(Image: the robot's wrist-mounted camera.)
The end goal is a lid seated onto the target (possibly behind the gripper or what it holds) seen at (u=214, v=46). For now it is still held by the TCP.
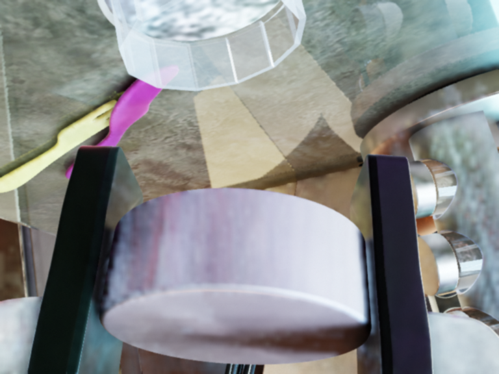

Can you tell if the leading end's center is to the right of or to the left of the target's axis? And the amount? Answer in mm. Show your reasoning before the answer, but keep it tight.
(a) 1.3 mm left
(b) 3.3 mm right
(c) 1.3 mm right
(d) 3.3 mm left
Leading end at (239, 249), target at (214, 46)
Gap along the axis ≈ 40.7 mm
Pushed straight on, it lands at (197, 44)
Its miss has a component of 16.9 px to the left
Scale that way ≈ 5.12 px/mm
Offset = 16.9 / 5.12 = 3.3 mm
Answer: d
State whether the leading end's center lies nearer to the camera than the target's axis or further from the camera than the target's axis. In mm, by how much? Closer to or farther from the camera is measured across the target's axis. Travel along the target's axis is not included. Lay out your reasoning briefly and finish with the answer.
Leading end at (239, 249), target at (214, 46)
Gap along the axis ≈ 40.7 mm
Pushed straight on, it lands at (197, 44)
Its miss has a component of 6.0 px nearer to the camera
Scale that way ≈ 2.68 px/mm
Offset = 6.0 / 2.68 = 2.2 mm
Answer: Nearer, 2.2 mm
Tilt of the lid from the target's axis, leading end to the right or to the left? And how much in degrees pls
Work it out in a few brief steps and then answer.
Leading end at (239, 249)
10 mm back along its center line: (236, 305)
If it were straight, that would be at (251, 306)
The difference has a component of 14.1 px to the left
At about 6.01 px/mm, that's 14.1 / 6.01 = 2.3 mm
Its tail end leans asin(2.3 / 10) = 13° that way, so its leading end points to the right
Answer: Right, 13°
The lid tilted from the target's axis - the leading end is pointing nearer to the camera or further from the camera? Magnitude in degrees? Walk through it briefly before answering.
If it were straight, the lid would be seen about 81° from end-on
It's seen about 66° from end-on
Its tail end leans 81 - 66 = 15° nearer to the camera, so its leading end points further from the camera
Answer: Further, 15°
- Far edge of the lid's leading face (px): (243, 290)
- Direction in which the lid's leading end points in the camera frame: [0.04, -0.86, 0.50]
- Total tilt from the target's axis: 21°
